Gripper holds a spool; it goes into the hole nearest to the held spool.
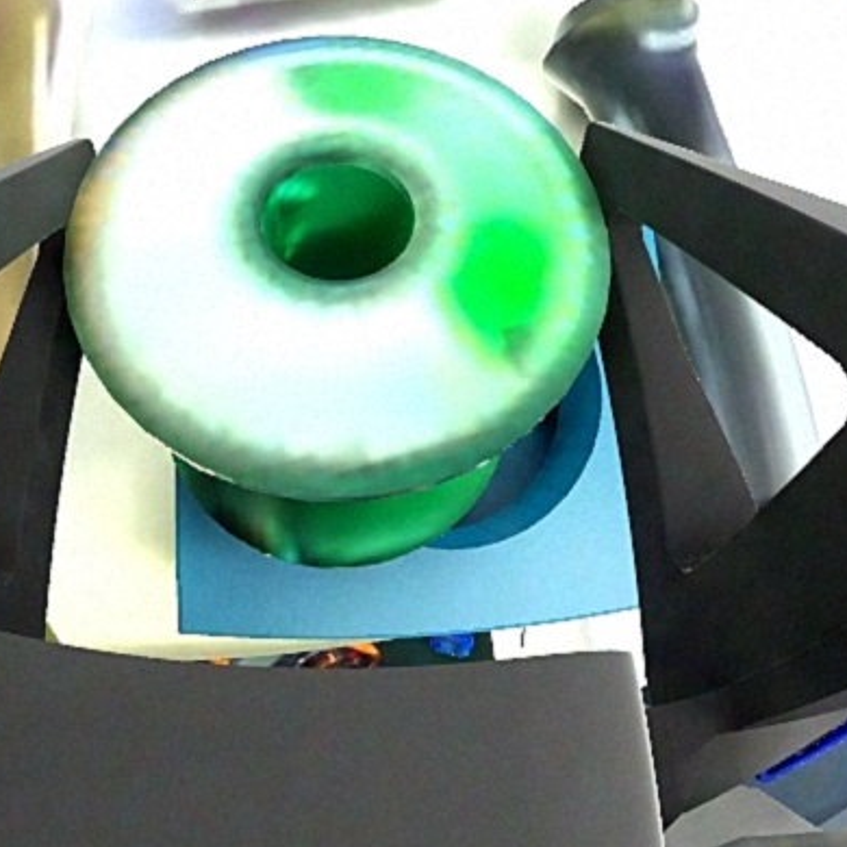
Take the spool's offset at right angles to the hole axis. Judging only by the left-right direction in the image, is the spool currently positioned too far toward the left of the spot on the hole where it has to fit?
Yes
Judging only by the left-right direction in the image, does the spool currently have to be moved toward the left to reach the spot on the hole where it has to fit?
No
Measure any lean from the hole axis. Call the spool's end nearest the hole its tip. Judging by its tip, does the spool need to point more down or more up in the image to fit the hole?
up
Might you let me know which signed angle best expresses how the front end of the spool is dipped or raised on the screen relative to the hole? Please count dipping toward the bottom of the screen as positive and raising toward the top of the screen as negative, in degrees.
+16.1°
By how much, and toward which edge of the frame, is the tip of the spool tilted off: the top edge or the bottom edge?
16.1° toward the bottom edge
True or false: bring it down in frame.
False
